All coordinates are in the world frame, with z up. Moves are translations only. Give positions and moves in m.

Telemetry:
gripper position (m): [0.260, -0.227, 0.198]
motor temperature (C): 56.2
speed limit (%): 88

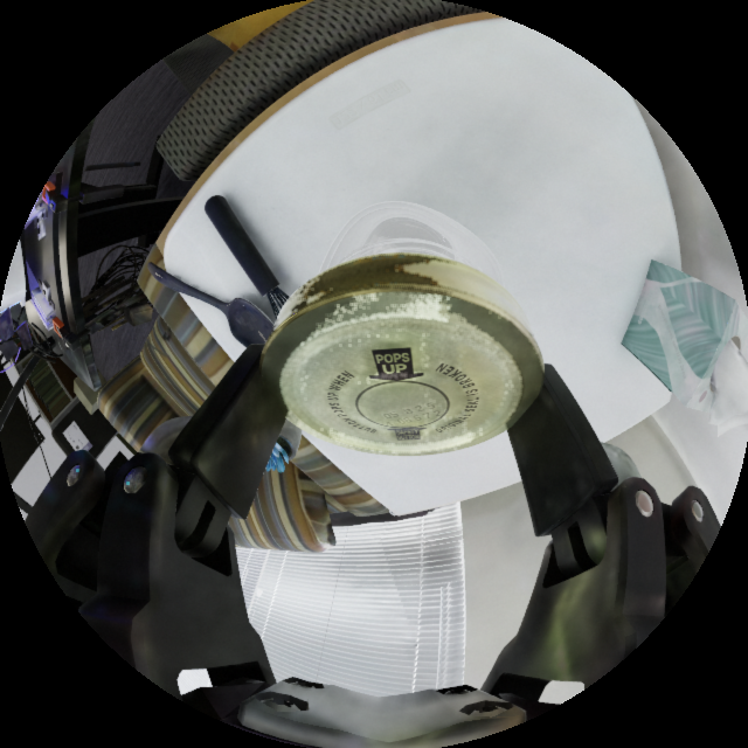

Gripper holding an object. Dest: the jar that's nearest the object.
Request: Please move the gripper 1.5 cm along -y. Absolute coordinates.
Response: [0.260, -0.242, 0.198]
